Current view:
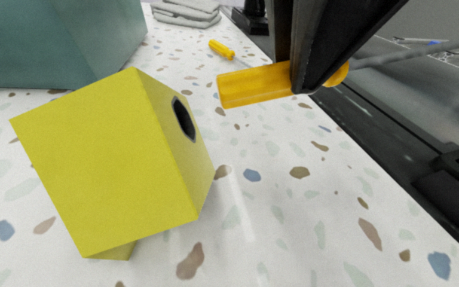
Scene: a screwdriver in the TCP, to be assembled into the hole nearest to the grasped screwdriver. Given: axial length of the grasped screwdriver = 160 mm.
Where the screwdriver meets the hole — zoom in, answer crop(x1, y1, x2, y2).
crop(110, 30, 310, 230)
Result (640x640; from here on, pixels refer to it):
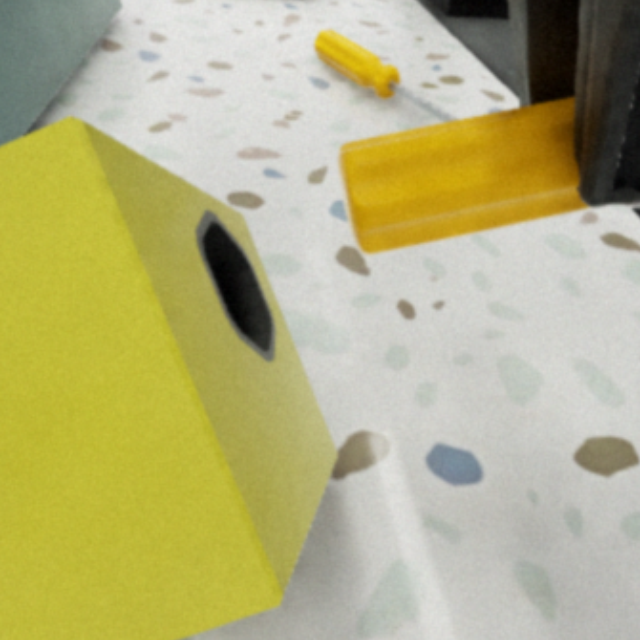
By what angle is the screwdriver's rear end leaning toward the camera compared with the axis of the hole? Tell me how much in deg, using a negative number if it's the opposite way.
-5
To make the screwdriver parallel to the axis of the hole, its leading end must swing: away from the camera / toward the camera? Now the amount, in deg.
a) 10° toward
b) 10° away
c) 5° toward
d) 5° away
d
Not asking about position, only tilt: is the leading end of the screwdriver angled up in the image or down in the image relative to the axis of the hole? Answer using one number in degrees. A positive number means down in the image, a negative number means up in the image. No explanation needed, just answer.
-9
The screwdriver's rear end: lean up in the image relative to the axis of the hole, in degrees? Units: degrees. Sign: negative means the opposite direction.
-9
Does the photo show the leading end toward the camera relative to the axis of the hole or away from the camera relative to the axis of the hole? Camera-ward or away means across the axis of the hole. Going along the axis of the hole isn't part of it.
Away
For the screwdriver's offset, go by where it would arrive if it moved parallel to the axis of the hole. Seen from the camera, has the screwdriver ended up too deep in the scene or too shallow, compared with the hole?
Too deep
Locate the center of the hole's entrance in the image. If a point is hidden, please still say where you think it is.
[241, 287]
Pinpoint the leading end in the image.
[345, 203]
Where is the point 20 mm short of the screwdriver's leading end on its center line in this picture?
[463, 179]
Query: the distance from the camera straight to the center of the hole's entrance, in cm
8.0 cm
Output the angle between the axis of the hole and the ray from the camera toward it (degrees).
74
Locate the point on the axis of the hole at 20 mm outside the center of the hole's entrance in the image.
[357, 242]
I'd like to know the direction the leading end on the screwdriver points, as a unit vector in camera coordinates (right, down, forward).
[-0.97, 0.22, -0.06]
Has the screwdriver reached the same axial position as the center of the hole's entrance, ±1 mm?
No
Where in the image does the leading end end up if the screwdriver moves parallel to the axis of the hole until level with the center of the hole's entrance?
[232, 248]
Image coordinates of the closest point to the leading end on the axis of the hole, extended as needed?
[359, 241]
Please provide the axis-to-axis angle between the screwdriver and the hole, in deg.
11
